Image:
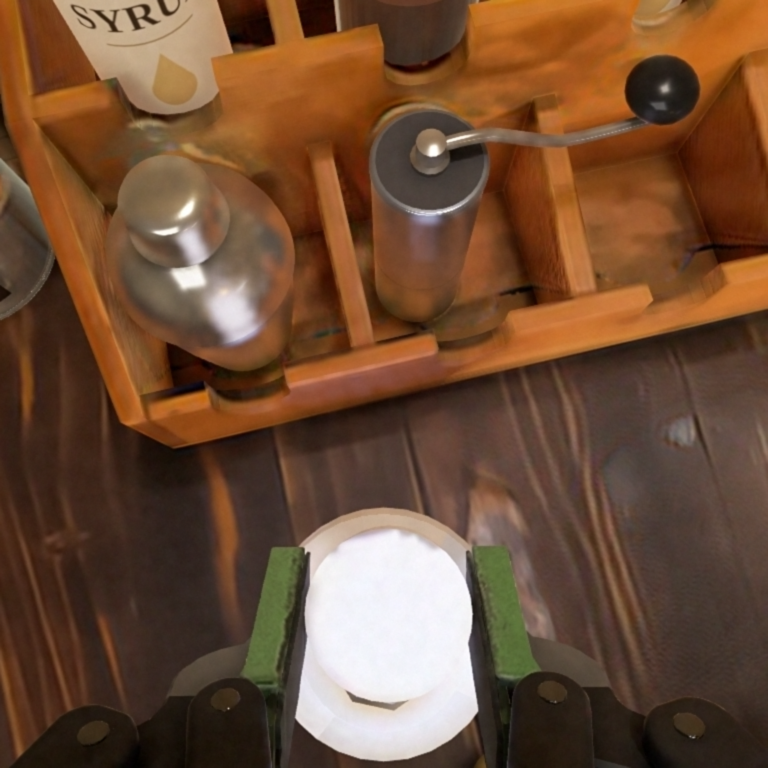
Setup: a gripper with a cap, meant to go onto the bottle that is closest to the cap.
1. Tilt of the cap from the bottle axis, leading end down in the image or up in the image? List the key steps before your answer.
Leading end at (389, 600)
20 mm back along its center line: (388, 615)
If it were straight, that would be at (390, 607)
The difference has a component of 8.0 px down in the image
At about 5.36 px/mm, that's 8.0 / 5.36 = 1.5 mm
Its rear end leans asin(1.5 / 20) = 4° that way, so its leading end points up in the image
Answer: up

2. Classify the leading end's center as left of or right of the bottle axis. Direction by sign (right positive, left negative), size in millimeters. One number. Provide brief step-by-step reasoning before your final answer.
Leading end at (389, 600), bottle at (382, 652)
Gap along the axis ≈ 25.2 mm
Pushed straight on, it lands at (389, 594)
Its miss has a component of 6.6 px right
Scale that way ≈ 3.94 px/mm
Offset = 6.6 / 3.94 = 1.7 mm
Answer: 1.7

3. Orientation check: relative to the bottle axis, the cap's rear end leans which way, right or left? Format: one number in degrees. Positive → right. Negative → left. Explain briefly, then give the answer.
Leading end at (389, 600)
20 mm back along its center line: (388, 615)
If it were straight, that would be at (390, 607)
The difference has a component of 2.0 px left
At about 5.12 px/mm, that's 2.0 / 5.12 = 0.4 mm
Its rear end leans asin(0.4 / 20) = 1° that way, so its leading end points right
Answer: -1

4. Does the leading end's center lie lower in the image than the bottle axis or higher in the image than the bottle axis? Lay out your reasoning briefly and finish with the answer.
Leading end at (389, 600), bottle at (382, 652)
Gap along the axis ≈ 25.2 mm
Pushed straight on, it lands at (389, 594)
Its miss has a component of 57.9 px up in the image
Scale that way ≈ 4.13 px/mm
Offset = 57.9 / 4.13 = 14.0 mm
Answer: higher

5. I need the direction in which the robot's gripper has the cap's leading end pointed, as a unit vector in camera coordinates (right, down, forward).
[0.03, 0.16, 0.99]

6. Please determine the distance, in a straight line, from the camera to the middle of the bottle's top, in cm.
19.4 cm

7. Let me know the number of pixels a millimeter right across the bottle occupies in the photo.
4.0

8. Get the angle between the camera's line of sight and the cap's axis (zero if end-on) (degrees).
8 degrees

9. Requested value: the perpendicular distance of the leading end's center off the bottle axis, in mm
14.1 mm
